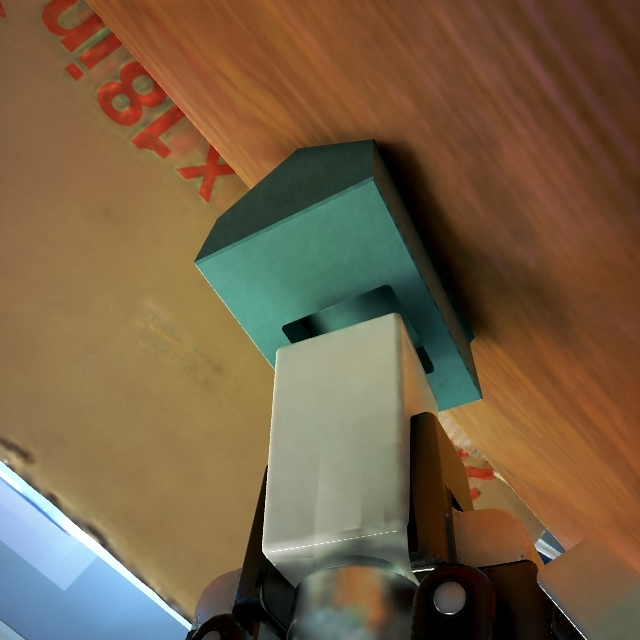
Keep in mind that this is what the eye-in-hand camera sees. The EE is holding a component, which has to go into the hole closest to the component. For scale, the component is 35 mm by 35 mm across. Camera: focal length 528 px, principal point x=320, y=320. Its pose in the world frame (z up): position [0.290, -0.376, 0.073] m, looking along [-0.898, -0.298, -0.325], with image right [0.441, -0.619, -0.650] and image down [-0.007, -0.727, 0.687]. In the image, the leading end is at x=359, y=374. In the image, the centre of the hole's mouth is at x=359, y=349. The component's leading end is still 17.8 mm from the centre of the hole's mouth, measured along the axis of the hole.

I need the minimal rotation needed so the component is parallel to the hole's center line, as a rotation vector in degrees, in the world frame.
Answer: [-1, 0, 1]
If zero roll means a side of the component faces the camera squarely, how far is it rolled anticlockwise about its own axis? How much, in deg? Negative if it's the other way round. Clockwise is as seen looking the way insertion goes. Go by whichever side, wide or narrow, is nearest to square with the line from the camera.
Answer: 21
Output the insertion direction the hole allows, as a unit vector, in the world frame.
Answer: [-0.69, 0.14, -0.71]
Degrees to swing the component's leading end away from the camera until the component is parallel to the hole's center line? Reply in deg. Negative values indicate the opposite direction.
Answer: 1
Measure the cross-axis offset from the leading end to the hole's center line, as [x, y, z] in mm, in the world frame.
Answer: [-2.8, -4.1, 1.9]
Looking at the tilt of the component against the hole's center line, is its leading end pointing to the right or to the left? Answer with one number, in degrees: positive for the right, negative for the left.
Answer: -1
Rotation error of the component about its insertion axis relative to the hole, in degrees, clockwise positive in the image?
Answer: +5
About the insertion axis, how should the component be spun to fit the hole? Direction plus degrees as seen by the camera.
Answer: CCW 5°
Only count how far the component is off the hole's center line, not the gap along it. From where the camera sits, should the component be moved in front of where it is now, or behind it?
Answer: behind
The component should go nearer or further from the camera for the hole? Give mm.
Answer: Further, 5.3 mm.
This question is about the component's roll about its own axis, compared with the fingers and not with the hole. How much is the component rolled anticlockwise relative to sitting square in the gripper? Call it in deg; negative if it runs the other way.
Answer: -6
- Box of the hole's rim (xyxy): [279, 282, 436, 404]
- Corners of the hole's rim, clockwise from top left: x=279, y=326, x=389, y=282, x=436, y=371, x=334, y=404
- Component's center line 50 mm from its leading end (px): x=358, y=543
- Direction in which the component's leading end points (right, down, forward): [0.06, -0.60, 0.80]
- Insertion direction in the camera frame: [0.08, -0.58, 0.81]
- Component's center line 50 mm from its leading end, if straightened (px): x=354, y=540
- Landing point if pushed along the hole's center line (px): x=360, y=335
